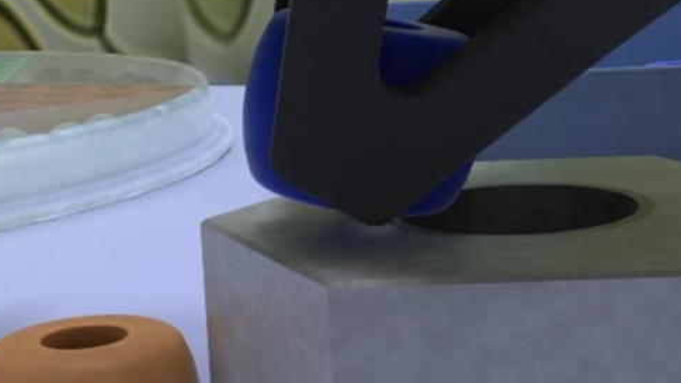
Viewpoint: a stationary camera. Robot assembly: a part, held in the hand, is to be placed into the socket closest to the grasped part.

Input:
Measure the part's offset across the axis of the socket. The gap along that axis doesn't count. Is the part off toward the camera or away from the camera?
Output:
toward the camera

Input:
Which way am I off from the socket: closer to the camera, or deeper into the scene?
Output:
Closer to the camera.

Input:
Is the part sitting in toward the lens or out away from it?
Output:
in

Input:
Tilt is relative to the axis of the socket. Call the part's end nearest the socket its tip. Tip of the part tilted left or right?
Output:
Left

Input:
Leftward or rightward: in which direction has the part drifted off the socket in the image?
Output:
Leftward

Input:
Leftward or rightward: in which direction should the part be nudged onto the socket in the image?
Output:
Rightward

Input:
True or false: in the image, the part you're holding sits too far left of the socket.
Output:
True
